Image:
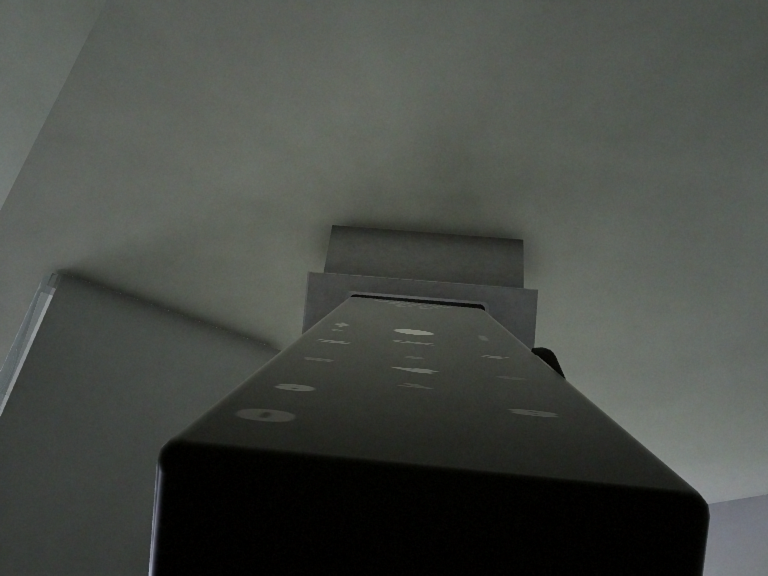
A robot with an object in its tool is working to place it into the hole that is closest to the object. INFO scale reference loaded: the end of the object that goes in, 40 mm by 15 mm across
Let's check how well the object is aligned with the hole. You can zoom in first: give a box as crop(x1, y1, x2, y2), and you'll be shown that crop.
crop(210, 50, 600, 440)
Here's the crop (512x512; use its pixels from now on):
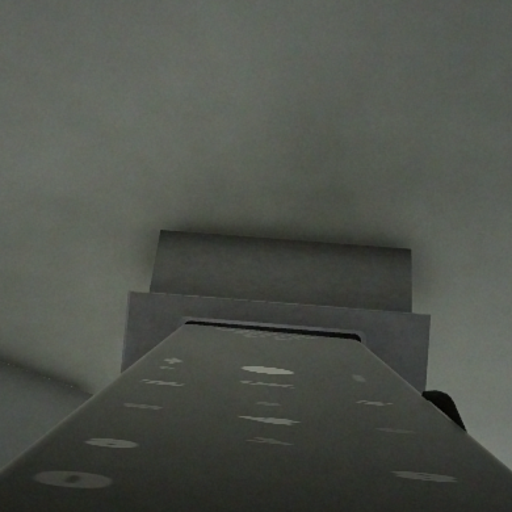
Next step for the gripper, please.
Swing the object's back end 8 deg toward the top of the picture, pivoting on its leading end. Then slide it straight in.
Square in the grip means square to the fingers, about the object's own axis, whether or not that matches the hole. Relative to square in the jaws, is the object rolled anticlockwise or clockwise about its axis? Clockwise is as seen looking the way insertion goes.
Clockwise
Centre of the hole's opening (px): (268, 364)
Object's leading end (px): (267, 364)
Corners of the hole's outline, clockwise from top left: (177, 315), (366, 331), (360, 413), (170, 397)
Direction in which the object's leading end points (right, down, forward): [0.04, -0.06, 1.00]
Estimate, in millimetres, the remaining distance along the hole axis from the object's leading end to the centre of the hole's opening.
Can't tell exactly from nearly end-on: probably 0 to 21 mm. A side view would settle it.
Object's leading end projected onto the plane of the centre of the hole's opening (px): (268, 365)
